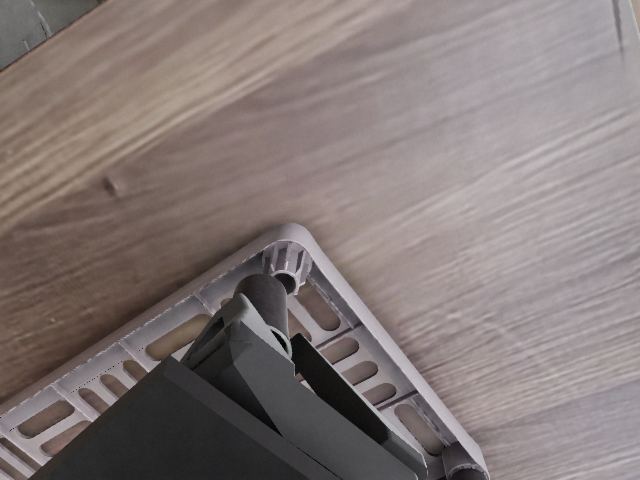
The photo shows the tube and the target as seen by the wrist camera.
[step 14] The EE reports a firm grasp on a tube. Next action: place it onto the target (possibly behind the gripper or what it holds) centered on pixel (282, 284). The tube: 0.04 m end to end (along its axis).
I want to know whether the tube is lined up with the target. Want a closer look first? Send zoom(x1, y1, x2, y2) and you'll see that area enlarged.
zoom(170, 210, 310, 350)
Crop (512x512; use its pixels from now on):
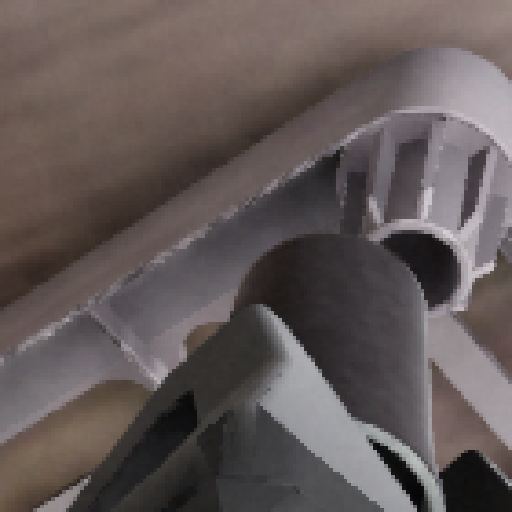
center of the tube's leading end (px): [331, 308]
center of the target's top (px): [412, 274]
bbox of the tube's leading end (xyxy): [236, 226, 426, 386]
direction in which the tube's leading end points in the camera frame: [-0.04, -0.46, 0.89]
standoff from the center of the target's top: 4.9 mm
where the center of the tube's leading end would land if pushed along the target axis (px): [337, 286]
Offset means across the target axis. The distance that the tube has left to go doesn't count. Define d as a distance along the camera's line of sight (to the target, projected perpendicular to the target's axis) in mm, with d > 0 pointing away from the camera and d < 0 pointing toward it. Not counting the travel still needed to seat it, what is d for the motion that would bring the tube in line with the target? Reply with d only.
-4.2
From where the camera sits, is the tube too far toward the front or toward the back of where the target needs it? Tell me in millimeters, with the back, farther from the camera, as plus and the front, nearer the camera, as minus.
+4.2 mm
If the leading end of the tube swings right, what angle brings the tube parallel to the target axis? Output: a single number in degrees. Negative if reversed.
5
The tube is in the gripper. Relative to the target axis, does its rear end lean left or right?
right
